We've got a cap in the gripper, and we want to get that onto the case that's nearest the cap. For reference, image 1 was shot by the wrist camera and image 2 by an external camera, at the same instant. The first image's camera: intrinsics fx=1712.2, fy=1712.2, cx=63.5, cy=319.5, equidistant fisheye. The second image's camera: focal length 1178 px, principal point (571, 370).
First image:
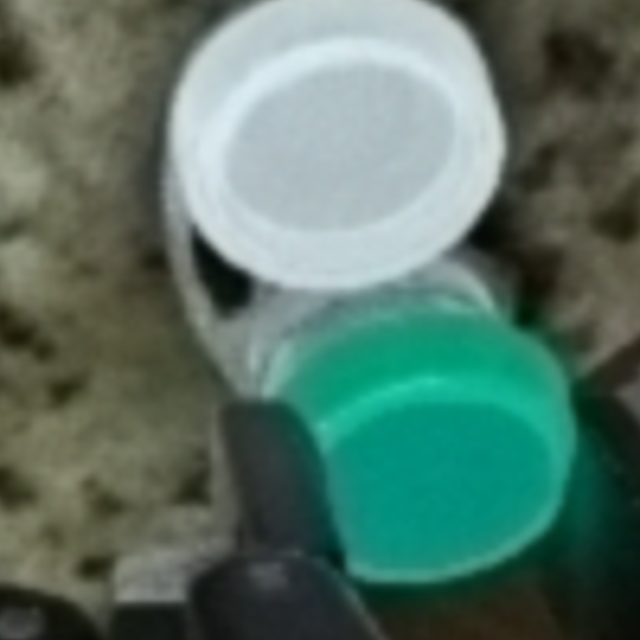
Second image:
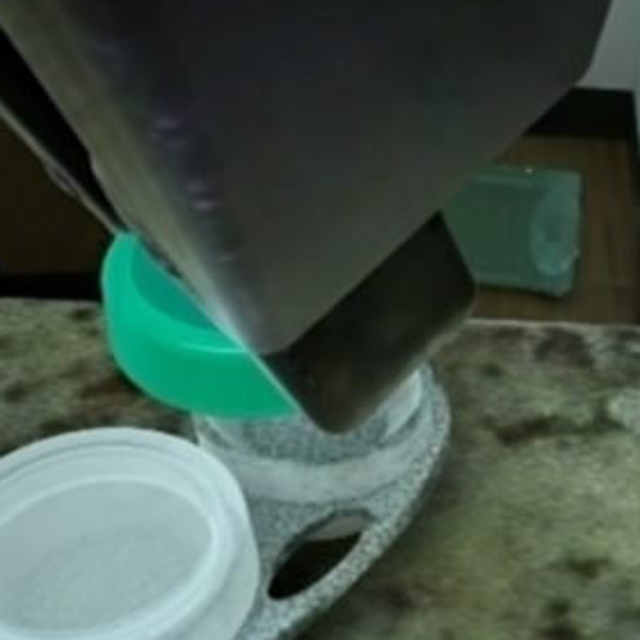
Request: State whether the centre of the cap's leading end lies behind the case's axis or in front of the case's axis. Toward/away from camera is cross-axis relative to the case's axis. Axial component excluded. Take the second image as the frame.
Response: In front
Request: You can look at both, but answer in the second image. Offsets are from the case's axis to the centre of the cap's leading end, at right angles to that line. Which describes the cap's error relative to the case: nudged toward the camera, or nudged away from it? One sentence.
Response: It's nudged toward the camera.
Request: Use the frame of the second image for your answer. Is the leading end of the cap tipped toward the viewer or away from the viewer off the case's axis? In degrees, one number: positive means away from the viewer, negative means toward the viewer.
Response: 3
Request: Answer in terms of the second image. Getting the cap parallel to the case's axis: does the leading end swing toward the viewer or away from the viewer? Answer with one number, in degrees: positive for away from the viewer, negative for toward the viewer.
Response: -3
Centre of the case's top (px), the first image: (382, 379)
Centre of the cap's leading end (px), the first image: (417, 426)
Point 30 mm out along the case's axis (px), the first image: (436, 602)
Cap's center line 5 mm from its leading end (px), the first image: (425, 462)
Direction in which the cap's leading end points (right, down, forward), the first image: [-0.01, -0.67, 0.74]
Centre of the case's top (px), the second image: (312, 383)
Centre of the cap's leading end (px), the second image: (261, 318)
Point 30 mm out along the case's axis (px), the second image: (293, 160)
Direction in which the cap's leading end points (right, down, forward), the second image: [-0.09, 0.73, 0.68]
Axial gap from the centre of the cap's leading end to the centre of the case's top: 11.8 mm
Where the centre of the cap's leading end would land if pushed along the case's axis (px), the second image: (270, 399)
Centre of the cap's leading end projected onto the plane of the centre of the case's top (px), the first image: (395, 344)
